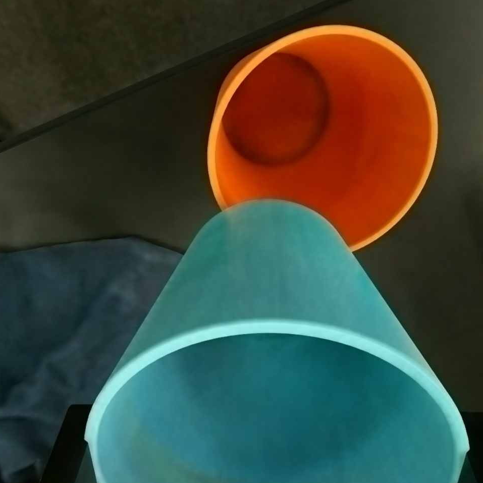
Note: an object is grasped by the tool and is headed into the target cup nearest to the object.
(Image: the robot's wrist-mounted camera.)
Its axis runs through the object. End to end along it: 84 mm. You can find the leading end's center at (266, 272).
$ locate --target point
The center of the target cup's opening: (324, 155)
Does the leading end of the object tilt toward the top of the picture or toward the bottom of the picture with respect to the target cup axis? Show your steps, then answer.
Leading end at (266, 272)
50 mm back along its center line: (267, 368)
If it were straight, that would be at (302, 360)
The difference has a component of 8.5 px toward the bottom of the picture
At about 3.09 px/mm, that's 8.5 / 3.09 = 2.8 mm
Its tail end leans asin(2.8 / 50) = 3° that way, so its leading end points toward the top of the picture
Answer: Up

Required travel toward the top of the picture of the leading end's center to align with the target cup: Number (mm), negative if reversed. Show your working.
Leading end at (266, 272), target cup at (324, 155)
Gap along the axis ≈ 13.1 mm
Pushed straight in, it lands at (259, 256)
Its miss has a component of 99.4 px toward the bottom of the picture
Scale that way ≈ 2.7 px/mm
Offset = 99.4 / 2.7 = 36.8 mm
Answer: 36.8

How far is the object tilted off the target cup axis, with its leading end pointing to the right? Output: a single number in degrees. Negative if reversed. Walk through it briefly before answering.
Leading end at (266, 272)
50 mm back along its center line: (267, 368)
If it were straight, that would be at (302, 360)
The difference has a component of 33.5 px to the left
At about 3.77 px/mm, that's 33.5 / 3.77 = 8.9 mm
Its tail end leans asin(8.9 / 50) = 10° that way, so its leading end points to the right
Answer: 10

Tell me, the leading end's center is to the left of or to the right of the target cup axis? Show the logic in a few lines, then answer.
Leading end at (266, 272), target cup at (324, 155)
Gap along the axis ≈ 13.1 mm
Pushed straight in, it lands at (259, 256)
Its miss has a component of 56.9 px to the left
Scale that way ≈ 2.8 px/mm
Offset = 56.9 / 2.8 = 20.3 mm
Answer: Left
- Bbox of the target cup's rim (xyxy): [215, 33, 431, 254]
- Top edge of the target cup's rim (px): (336, 33)
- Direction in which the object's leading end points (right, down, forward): [0.08, -0.52, 0.85]
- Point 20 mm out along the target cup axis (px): (343, 172)
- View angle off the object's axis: 30 deg
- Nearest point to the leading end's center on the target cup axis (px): (336, 165)
